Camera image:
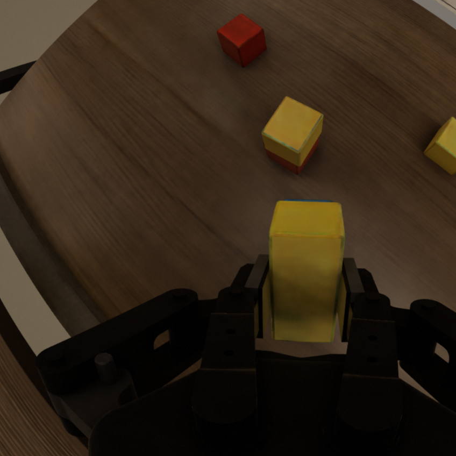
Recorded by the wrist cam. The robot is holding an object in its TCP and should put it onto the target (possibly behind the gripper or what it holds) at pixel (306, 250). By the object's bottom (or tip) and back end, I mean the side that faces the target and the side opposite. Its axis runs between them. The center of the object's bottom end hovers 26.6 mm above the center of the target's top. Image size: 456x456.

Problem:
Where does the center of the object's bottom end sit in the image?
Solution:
(306, 257)

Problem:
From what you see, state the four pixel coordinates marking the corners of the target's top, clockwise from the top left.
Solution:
(282, 198), (333, 199), (331, 303), (278, 302)

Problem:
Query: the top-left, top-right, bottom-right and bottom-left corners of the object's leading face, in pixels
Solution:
(276, 199), (341, 201), (331, 304), (277, 302)

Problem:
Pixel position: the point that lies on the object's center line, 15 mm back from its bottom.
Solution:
(305, 276)

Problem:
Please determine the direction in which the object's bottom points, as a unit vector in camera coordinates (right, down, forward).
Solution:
[0.04, -0.36, 0.93]

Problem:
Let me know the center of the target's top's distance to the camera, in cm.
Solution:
19.5 cm

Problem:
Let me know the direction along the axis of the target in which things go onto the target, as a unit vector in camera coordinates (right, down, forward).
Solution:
[0.01, 0.26, 0.97]

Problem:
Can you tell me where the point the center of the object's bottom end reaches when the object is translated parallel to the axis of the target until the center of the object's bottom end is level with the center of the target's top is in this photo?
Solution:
(306, 258)

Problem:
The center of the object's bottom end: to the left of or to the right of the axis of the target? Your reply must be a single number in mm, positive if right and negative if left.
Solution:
-0.1

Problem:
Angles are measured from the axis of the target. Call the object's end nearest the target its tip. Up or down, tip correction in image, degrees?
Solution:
Down 36°

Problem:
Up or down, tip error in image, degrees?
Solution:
Up 36°

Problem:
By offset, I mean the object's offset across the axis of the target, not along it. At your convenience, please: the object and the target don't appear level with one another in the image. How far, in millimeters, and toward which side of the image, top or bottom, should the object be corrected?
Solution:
Toward the top, 4.5 mm

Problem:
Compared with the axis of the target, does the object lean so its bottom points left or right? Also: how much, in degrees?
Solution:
2° right

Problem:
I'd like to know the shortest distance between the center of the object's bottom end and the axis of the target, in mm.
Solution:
4.5
